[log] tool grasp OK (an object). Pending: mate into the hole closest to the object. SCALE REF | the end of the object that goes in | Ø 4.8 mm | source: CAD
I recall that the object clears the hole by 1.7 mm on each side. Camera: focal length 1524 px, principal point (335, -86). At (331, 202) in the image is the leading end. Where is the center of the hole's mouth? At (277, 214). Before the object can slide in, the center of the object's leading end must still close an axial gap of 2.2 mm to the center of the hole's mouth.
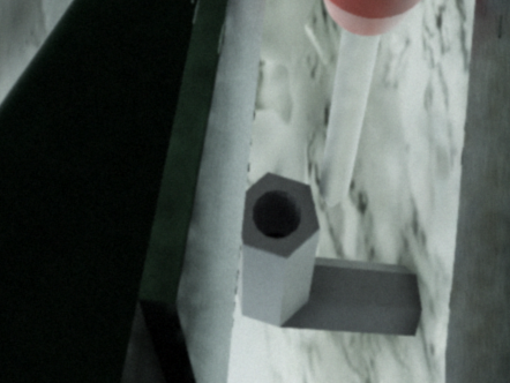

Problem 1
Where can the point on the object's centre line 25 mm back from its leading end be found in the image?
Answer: (339, 154)
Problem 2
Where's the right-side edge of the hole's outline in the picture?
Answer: (301, 217)
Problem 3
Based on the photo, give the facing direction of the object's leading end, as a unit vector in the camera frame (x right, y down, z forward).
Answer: [-0.05, 0.46, 0.89]
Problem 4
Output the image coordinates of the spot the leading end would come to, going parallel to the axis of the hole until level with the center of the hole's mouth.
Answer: (330, 206)
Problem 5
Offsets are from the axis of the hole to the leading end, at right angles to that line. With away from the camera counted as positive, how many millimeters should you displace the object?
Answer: -2.4 mm
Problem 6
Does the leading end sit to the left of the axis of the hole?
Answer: No
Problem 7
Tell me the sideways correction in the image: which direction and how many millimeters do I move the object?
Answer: Left, 8.7 mm
